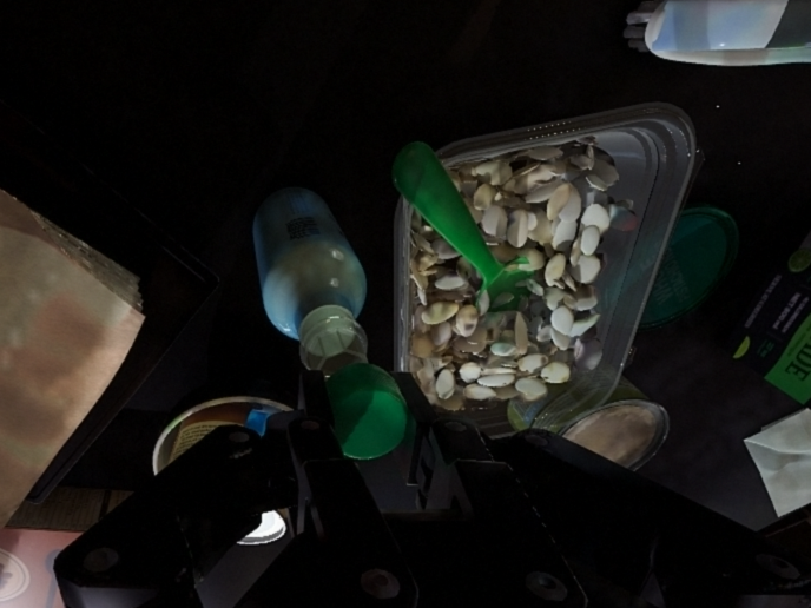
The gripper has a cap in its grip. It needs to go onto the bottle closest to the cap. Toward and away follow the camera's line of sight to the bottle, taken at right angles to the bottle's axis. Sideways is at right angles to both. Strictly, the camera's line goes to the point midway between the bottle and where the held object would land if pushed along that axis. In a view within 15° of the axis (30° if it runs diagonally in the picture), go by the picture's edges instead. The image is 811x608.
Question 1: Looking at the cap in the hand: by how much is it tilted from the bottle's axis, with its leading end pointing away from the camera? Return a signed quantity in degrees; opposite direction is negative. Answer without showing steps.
12
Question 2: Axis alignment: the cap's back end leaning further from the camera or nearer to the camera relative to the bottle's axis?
nearer
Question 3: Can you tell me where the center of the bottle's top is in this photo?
(342, 373)
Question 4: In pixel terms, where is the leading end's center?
(357, 398)
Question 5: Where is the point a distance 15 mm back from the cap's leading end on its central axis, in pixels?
(365, 419)
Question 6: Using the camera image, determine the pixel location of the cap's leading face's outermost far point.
(368, 429)
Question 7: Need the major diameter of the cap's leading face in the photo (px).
78 px
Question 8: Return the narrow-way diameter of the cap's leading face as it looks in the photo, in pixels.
68 px
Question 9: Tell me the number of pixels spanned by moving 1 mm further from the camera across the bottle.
2.3
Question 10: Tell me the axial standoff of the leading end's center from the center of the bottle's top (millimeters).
16.3 mm
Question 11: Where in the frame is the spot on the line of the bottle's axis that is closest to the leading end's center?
(351, 401)
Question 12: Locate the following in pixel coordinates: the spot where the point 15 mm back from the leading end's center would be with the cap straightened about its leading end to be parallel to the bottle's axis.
(368, 427)
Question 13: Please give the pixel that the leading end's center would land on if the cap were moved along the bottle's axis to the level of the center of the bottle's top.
(348, 371)
